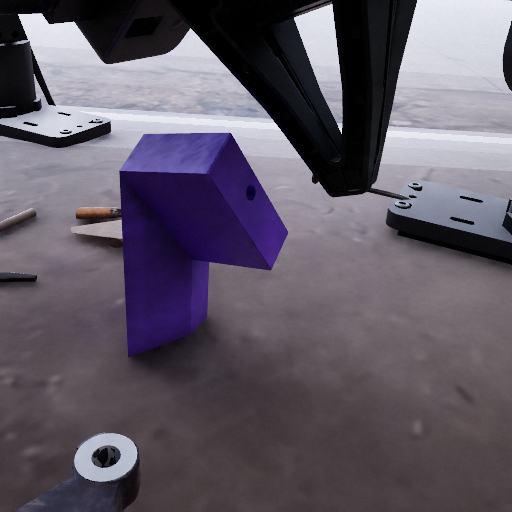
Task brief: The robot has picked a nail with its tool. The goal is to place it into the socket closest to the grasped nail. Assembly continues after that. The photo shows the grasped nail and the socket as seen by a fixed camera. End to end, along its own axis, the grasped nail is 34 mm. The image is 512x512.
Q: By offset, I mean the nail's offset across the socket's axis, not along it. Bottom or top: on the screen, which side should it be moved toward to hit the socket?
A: bottom
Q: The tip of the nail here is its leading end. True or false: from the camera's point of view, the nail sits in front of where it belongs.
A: False
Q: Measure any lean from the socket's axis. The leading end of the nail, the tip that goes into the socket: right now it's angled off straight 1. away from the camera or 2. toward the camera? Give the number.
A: 1
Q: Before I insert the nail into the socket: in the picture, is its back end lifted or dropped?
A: Dropped
